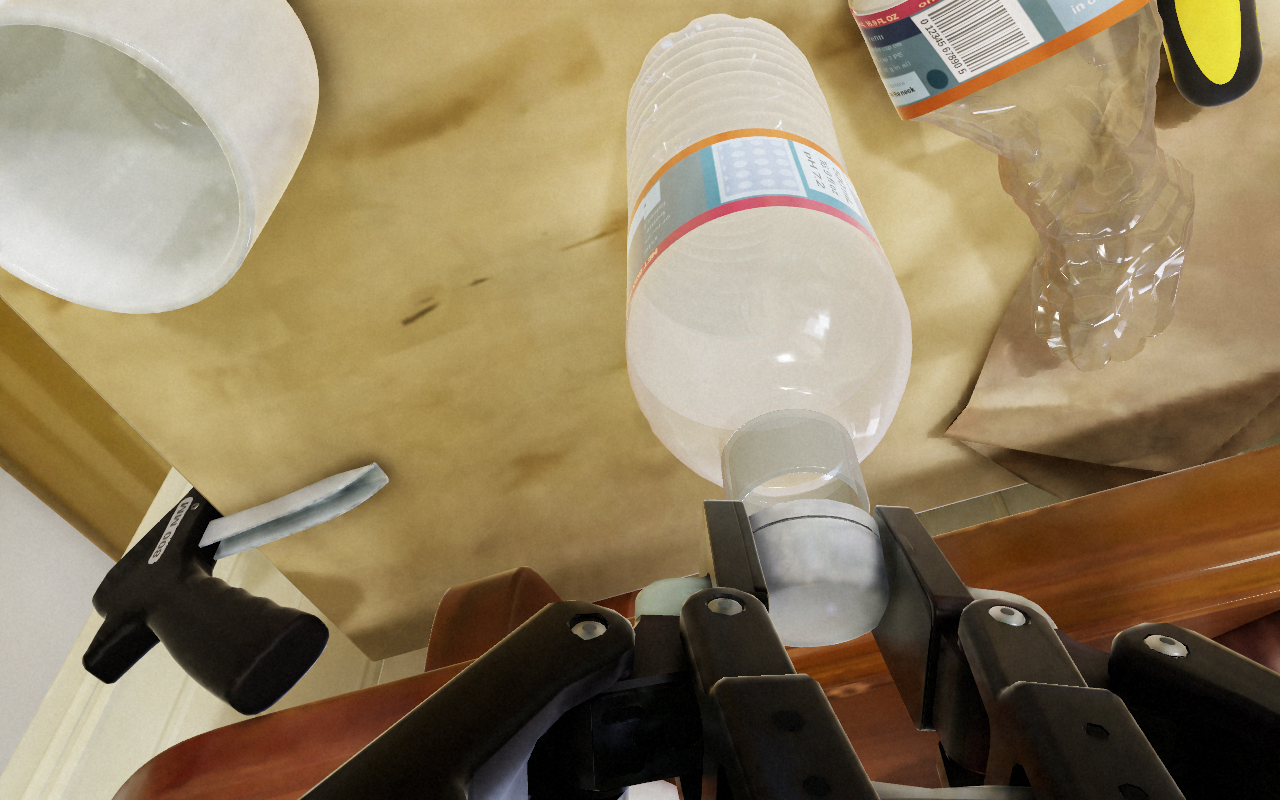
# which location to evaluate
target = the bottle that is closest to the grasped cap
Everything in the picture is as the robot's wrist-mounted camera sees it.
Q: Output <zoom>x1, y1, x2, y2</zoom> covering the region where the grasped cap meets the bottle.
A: <zoom>680, 390, 930, 640</zoom>
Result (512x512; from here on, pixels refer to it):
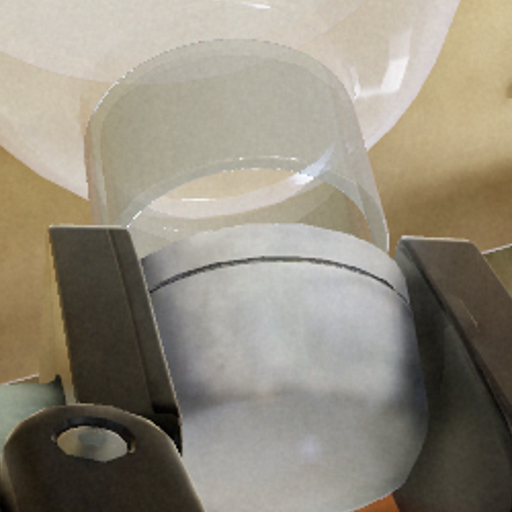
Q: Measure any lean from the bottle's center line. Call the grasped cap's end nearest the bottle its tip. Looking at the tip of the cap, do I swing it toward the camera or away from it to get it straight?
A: Away
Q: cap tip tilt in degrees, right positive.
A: 3
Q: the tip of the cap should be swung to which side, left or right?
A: left
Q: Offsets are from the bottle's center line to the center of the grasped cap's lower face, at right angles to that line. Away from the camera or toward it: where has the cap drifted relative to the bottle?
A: Away from it
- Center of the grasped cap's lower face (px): [253, 305]
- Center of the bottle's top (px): [243, 262]
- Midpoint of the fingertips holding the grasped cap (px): [250, 324]
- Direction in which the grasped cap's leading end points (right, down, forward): [0.00, -0.76, 0.65]
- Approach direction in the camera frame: [-0.01, -0.64, 0.77]
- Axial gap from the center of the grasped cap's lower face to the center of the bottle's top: 4.3 mm
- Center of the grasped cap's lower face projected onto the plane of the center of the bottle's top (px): [246, 269]
